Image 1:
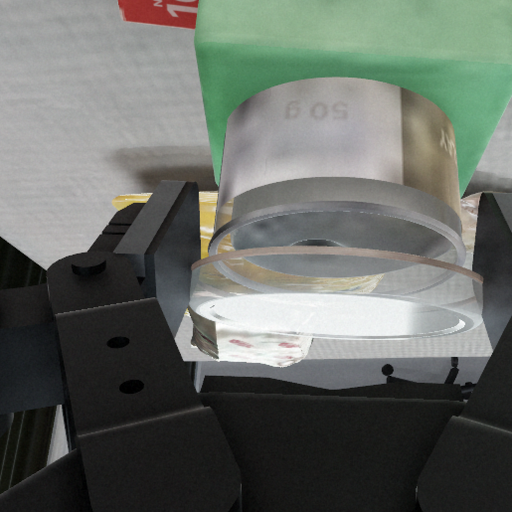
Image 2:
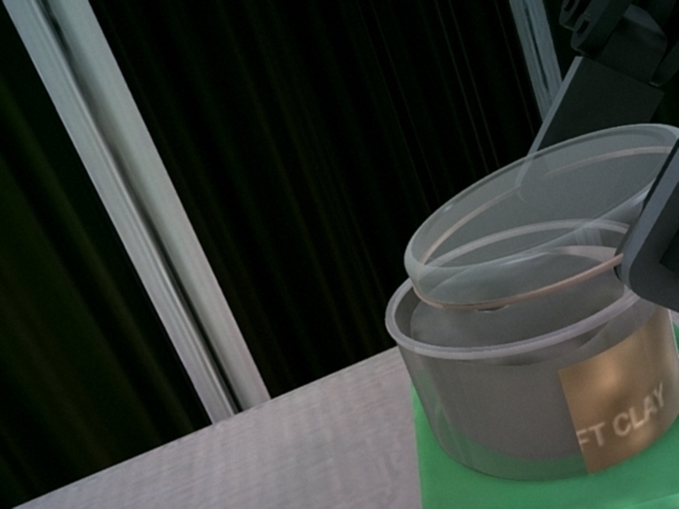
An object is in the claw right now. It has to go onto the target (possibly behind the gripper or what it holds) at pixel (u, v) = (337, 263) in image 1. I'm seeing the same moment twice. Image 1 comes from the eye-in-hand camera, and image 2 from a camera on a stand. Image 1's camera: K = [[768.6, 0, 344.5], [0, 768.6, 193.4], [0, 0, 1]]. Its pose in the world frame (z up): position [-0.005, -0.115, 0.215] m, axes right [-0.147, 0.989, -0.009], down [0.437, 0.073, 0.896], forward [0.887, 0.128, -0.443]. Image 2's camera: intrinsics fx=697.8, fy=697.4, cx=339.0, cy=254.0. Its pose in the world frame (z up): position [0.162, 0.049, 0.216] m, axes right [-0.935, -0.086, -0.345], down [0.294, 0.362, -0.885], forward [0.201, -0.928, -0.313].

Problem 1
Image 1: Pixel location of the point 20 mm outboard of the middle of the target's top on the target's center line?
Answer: [336, 348]

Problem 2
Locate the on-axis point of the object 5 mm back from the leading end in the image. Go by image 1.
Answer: [337, 306]

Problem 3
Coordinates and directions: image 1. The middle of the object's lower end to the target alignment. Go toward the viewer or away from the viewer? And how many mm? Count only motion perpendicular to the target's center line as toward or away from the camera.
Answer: away, 10.3 mm

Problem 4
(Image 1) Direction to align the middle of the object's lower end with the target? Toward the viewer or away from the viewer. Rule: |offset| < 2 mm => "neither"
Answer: away

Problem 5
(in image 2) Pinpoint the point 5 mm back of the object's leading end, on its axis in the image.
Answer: [539, 204]

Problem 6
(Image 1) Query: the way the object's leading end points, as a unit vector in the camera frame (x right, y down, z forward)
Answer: [0.05, -0.95, 0.31]

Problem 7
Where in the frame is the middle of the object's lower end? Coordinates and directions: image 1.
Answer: [338, 283]

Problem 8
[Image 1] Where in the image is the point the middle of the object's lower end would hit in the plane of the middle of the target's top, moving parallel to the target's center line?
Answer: [338, 246]

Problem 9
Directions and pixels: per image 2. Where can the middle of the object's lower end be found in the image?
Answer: [549, 225]

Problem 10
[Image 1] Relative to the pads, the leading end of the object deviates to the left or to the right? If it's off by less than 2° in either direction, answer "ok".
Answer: ok

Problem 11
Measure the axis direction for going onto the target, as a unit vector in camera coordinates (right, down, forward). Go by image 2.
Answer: [0.35, 0.88, 0.31]

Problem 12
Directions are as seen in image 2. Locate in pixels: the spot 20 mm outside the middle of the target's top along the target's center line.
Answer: [487, 192]

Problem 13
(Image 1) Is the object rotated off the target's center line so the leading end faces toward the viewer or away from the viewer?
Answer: toward

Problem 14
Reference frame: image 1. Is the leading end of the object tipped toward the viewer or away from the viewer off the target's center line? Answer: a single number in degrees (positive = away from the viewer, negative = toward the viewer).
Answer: -8.0

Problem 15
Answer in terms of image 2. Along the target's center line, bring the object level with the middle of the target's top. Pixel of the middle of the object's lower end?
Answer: [558, 260]

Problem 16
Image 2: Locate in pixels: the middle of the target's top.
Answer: [512, 276]
